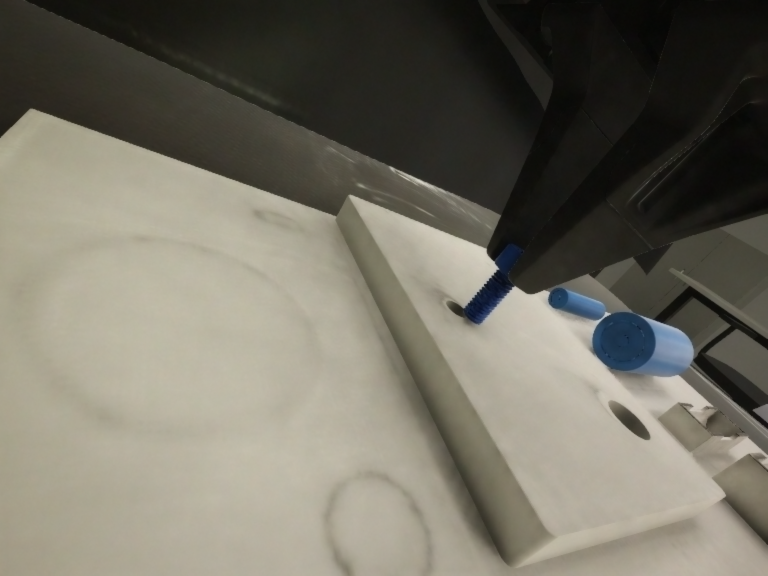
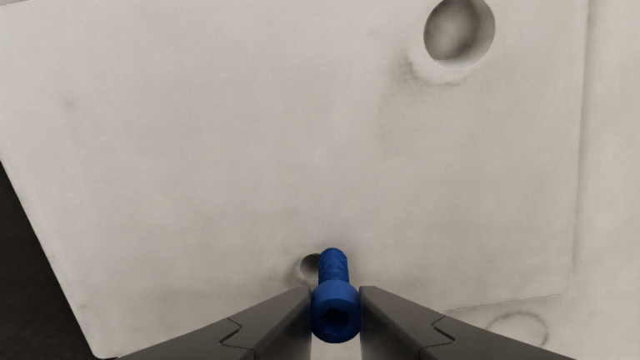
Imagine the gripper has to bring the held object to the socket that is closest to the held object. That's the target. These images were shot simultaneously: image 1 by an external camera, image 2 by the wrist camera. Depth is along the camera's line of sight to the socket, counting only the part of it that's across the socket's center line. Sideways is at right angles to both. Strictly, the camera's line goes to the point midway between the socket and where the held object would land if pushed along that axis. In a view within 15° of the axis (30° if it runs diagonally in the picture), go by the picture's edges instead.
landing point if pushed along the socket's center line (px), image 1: (469, 320)
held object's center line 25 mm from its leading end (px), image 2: (335, 313)
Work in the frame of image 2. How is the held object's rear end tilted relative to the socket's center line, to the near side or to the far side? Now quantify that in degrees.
near side, 4 degrees
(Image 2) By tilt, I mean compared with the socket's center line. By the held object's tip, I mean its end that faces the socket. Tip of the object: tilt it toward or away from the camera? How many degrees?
Toward, 4°
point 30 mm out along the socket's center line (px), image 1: (509, 241)
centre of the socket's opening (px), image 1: (457, 308)
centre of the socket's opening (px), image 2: (315, 267)
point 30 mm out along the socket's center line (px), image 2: (316, 341)
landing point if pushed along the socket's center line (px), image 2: (332, 257)
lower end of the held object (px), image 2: (332, 260)
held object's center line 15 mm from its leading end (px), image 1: (499, 285)
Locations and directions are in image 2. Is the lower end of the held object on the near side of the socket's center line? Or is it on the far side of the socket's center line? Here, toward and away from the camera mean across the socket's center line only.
near side
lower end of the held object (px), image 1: (471, 316)
